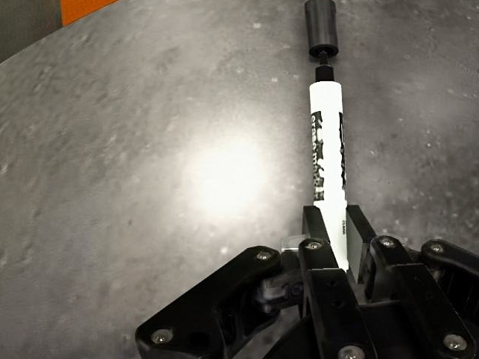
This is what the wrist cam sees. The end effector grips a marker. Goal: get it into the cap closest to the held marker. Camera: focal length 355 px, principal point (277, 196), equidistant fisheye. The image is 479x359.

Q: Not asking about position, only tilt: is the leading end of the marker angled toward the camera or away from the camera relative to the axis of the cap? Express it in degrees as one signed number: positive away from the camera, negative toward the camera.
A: -2
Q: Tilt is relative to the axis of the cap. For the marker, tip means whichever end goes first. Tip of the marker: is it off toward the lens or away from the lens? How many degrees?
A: Toward the lens, 2°
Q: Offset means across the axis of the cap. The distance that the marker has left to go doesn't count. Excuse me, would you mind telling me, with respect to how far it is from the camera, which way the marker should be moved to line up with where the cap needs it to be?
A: Farther from the camera
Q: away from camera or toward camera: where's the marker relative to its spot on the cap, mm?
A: toward camera, 5 mm
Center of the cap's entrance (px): (323, 51)
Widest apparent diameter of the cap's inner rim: 19 px
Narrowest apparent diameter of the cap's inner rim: 9 px
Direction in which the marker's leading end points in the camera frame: [-0.02, -1.00, 0.08]
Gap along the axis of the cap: 3 mm
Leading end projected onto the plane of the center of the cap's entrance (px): (322, 46)
